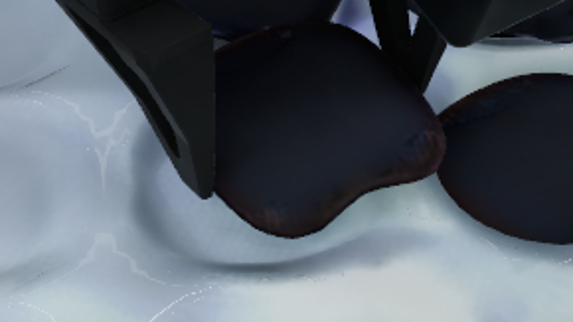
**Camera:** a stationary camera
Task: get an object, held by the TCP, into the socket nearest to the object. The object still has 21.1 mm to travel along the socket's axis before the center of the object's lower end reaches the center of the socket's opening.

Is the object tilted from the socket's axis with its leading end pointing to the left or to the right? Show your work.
Leading end at (304, 125)
10 mm back along its center line: (308, 105)
If it were straight, that would be at (305, 102)
The difference has a component of 3.2 px to the right
At about 3.31 px/mm, that's 3.2 / 3.31 = 1.0 mm
Its upper end leans asin(1.0 / 10) = 6° that way, so its leading end points to the left
=> Left

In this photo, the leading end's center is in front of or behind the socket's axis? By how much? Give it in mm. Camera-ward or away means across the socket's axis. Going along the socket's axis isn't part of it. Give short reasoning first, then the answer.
Leading end at (304, 125), socket at (243, 169)
Gap along the axis ≈ 21.1 mm
Pushed straight in, it lands at (302, 173)
Its miss has a component of 4.1 px toward the viewer
Scale that way ≈ 2.17 px/mm
Offset = 4.1 / 2.17 = 1.9 mm
=> 1.9 mm in front

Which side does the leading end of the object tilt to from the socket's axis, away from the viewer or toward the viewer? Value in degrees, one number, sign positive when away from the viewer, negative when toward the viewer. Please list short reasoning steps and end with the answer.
If it were straight, the object would be seen about 47° from end-on
It's seen about 40° from end-on
Its upper end leans 47 - 40 = 7° toward the viewer, so its leading end points away from the viewer
=> 7
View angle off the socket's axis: 45°
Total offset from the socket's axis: 19.6 mm
